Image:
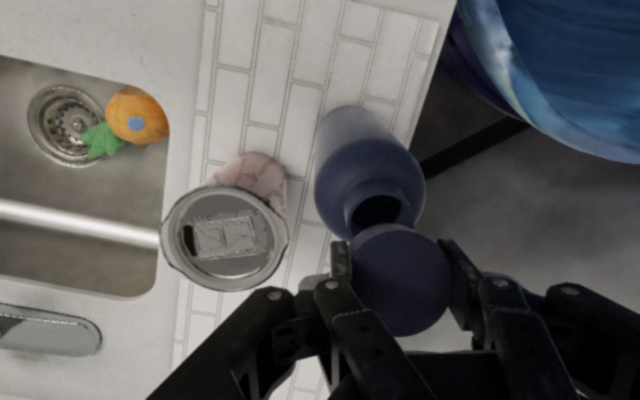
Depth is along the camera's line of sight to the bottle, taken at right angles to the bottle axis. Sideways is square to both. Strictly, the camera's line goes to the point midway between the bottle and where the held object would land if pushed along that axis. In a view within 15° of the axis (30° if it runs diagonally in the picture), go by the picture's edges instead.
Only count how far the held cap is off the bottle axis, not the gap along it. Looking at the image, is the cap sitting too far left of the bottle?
Yes
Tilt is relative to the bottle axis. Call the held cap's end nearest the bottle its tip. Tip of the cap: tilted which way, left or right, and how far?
6° to the left
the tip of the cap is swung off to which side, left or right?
left
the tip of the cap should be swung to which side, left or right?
right
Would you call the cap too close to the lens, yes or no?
No
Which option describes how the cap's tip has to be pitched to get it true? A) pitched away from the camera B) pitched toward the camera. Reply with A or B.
B
